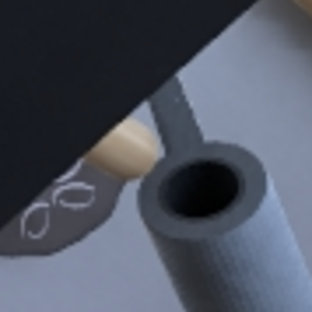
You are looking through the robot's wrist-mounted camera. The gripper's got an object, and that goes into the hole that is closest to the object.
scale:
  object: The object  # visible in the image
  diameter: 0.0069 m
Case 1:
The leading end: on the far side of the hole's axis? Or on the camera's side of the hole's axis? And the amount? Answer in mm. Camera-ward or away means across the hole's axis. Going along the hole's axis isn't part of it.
4.3 mm to the far side
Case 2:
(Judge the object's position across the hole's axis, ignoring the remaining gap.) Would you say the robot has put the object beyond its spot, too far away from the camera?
Yes
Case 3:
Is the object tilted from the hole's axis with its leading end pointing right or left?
Right
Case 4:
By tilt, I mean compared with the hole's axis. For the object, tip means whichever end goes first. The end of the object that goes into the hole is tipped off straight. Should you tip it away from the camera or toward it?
toward
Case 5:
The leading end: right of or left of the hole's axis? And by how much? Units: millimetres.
5.2 mm left
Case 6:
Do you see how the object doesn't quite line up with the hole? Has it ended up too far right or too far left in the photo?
It's ended up too far left.
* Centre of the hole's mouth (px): (201, 189)
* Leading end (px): (135, 155)
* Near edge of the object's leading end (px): (148, 178)
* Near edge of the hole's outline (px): (213, 215)
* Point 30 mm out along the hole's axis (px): (120, 3)
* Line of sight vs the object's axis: 39°
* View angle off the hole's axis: 44°
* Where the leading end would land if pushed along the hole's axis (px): (146, 179)
